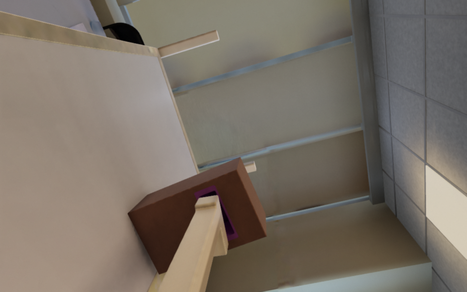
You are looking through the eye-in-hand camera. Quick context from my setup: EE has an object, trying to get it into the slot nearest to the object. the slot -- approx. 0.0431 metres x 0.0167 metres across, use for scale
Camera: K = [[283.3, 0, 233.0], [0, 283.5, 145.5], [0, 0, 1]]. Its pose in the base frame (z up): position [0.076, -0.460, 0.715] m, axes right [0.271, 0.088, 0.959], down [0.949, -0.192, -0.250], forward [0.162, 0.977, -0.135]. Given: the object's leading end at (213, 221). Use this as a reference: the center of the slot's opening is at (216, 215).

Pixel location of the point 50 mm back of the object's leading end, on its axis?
(202, 257)

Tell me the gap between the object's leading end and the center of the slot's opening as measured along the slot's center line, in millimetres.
24.4 mm

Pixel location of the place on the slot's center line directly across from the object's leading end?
(211, 228)

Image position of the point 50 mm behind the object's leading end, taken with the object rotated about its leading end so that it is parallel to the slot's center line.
(201, 257)

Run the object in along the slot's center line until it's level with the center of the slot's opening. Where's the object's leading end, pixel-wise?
(218, 208)

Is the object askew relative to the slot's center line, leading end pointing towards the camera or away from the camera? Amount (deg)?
Away, 0.6 degrees

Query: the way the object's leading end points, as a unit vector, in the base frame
[0.00, 1.00, -0.02]

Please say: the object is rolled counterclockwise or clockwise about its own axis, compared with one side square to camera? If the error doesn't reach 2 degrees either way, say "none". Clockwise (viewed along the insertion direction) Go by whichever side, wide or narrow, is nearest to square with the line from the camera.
Counterclockwise

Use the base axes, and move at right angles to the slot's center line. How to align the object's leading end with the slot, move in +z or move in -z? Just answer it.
-z

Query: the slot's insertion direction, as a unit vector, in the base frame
[0.00, 1.00, 0.00]

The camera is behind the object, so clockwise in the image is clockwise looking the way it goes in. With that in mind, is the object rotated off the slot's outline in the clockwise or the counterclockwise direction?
It's rotated off in the clockwise direction.

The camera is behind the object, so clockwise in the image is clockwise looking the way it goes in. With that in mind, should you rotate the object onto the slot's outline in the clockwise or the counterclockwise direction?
Rotate it in the counterclockwise direction.

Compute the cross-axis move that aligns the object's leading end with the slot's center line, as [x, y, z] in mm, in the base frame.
[5.8, 0.0, -3.2]

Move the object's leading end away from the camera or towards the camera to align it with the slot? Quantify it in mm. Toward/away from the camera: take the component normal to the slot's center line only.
Away, 6.6 mm
